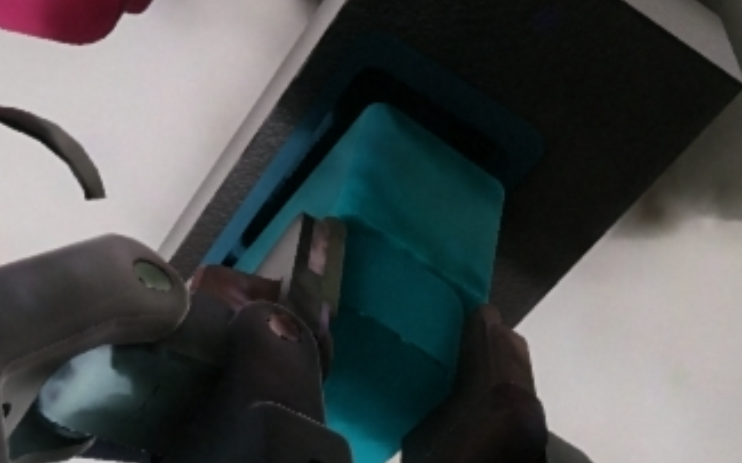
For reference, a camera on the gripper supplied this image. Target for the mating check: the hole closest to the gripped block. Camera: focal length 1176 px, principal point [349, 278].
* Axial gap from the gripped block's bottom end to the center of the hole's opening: 7.0 mm
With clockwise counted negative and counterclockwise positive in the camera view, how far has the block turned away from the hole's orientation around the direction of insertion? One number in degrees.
-3°
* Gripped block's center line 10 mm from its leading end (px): [343, 274]
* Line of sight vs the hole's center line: 33 degrees
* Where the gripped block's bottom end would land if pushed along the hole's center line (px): [354, 227]
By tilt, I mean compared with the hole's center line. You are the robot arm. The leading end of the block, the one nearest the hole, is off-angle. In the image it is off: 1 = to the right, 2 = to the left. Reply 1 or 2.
1
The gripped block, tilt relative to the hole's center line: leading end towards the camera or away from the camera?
Towards
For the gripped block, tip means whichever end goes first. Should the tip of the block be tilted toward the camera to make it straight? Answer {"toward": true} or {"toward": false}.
{"toward": false}
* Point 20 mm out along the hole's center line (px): [340, 281]
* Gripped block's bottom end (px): [351, 245]
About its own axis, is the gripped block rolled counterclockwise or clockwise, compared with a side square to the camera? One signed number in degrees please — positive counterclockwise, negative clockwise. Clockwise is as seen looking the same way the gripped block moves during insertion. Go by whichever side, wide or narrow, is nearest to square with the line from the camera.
-22
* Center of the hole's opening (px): [351, 227]
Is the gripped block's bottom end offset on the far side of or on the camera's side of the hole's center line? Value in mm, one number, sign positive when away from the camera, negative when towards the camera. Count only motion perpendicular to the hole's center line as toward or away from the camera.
0.0
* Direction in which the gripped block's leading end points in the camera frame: [0.17, -0.60, 0.78]
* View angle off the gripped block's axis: 37 degrees
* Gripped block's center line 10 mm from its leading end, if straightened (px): [346, 273]
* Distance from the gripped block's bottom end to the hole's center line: 0.8 mm
